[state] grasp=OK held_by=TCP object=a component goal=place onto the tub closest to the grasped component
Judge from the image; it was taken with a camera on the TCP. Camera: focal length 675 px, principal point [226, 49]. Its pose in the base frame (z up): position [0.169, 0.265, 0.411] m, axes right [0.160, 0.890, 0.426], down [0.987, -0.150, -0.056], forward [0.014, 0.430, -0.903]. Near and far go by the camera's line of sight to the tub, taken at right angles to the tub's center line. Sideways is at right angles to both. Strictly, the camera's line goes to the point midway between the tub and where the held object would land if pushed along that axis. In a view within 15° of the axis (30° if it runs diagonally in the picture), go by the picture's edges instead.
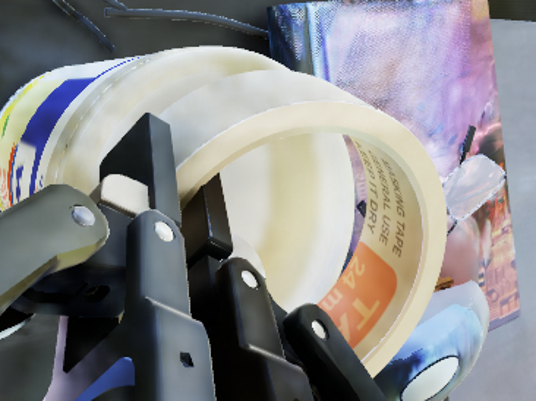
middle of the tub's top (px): [223, 210]
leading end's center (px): [252, 225]
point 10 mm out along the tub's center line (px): [236, 215]
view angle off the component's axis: 36 degrees
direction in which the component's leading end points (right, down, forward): [-0.36, -0.23, 0.91]
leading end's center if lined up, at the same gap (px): [252, 221]
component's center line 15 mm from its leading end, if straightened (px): [277, 235]
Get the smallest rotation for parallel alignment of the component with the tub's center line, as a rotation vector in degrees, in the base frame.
[-6, -16, 0]
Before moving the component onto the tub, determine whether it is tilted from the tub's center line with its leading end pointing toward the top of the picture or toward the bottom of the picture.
up
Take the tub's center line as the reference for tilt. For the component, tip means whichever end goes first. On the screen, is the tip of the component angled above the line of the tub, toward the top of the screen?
Yes
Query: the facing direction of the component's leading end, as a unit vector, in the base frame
[-0.27, 0.10, -0.96]
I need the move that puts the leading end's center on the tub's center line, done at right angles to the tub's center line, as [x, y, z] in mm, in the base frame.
[-1.3, 0.0, 0.0]
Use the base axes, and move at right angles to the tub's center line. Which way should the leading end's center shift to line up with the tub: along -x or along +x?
-x
